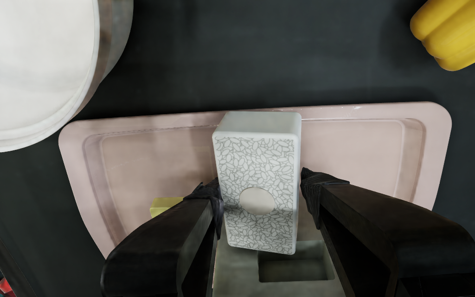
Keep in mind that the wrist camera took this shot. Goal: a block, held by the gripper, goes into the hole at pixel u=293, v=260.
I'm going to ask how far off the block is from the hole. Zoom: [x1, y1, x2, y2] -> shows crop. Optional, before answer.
[170, 47, 420, 297]
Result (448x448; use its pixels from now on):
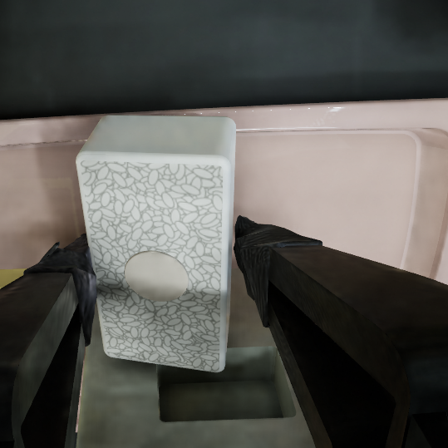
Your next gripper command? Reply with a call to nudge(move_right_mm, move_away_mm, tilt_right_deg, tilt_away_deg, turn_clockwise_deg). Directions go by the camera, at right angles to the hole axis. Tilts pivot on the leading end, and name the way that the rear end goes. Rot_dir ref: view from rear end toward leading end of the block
nudge(15.2, -13.7, 0, 0, -13)
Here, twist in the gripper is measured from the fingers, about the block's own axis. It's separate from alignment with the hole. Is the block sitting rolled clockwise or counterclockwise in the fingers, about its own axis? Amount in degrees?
clockwise, 15°
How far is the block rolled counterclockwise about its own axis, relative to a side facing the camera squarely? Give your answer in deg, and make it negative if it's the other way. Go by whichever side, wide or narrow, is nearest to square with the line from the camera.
-12
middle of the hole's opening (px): (221,381)
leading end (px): (169,337)
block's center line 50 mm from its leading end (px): (160,205)
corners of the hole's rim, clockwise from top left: (155,351), (276,345), (297,417), (158,422)
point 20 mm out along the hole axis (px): (222,333)
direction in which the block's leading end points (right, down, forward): [0.09, 0.85, 0.51]
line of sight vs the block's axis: 42°
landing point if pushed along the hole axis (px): (169,343)
